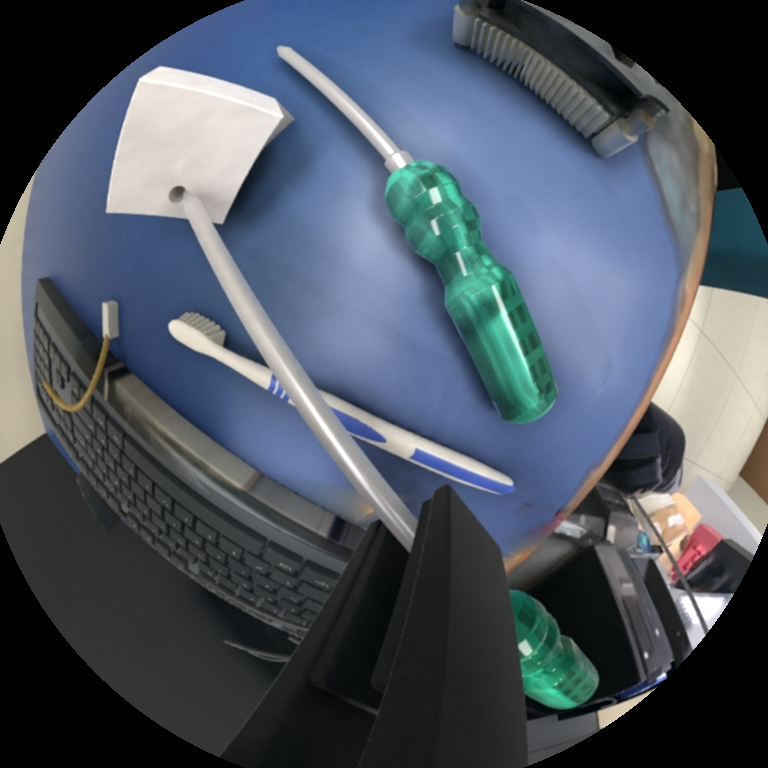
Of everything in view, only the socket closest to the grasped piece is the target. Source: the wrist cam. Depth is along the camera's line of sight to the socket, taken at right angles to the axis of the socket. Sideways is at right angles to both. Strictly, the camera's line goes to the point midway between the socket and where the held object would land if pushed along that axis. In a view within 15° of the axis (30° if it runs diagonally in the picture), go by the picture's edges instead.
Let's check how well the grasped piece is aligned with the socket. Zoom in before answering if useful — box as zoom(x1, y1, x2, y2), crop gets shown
zoom(140, 160, 240, 260)
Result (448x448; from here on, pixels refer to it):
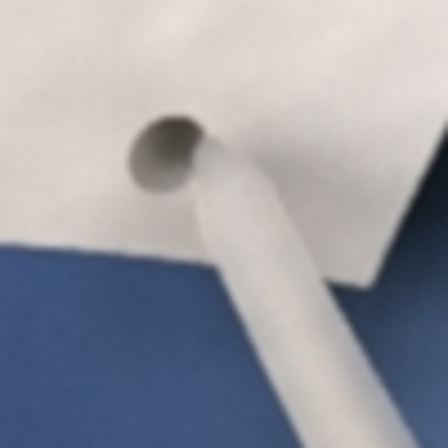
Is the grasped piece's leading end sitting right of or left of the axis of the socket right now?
right
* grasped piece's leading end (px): (205, 147)
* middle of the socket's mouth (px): (168, 154)
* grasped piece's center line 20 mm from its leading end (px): (273, 273)
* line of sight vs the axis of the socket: 30.9°
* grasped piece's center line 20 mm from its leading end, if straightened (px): (183, 298)
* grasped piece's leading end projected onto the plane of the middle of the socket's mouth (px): (207, 137)
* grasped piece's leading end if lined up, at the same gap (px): (165, 164)
